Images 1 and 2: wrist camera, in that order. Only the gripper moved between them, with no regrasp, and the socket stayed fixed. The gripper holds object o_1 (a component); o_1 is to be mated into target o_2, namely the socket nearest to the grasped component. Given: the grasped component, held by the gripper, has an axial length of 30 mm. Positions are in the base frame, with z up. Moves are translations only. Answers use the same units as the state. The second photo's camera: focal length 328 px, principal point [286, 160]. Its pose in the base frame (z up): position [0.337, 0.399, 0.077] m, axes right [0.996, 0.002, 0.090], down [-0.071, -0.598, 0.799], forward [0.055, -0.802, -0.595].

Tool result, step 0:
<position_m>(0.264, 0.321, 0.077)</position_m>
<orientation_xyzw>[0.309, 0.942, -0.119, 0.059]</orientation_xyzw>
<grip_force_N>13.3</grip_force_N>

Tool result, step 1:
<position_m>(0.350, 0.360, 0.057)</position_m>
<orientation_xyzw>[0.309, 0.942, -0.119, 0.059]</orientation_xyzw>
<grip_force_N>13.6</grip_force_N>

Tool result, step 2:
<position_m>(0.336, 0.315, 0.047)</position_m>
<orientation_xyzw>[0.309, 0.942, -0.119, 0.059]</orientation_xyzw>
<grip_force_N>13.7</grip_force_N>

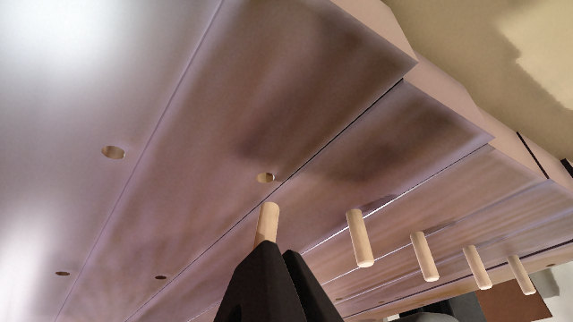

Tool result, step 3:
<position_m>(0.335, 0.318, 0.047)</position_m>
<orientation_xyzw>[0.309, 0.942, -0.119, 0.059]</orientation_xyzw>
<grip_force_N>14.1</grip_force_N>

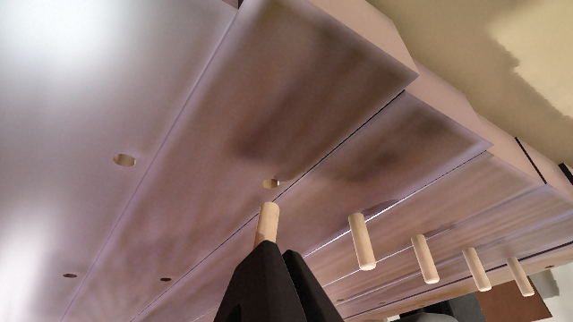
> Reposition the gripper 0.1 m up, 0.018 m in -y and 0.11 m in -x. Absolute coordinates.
(0.225, 0.300, 0.147)
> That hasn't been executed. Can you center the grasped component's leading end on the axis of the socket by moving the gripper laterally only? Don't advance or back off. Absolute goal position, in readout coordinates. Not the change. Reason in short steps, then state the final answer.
Now at (0.335, 0.318, 0.047)
Move by (0.001, 0.000, 0.000)
x: 0.335 + 0.001 = 0.336
y: 0.318 + 0.000 = 0.318
z: 0.047 + 0.000 = 0.047
Final answer: (0.336, 0.318, 0.047)
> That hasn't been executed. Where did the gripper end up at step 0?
(0.264, 0.321, 0.077)
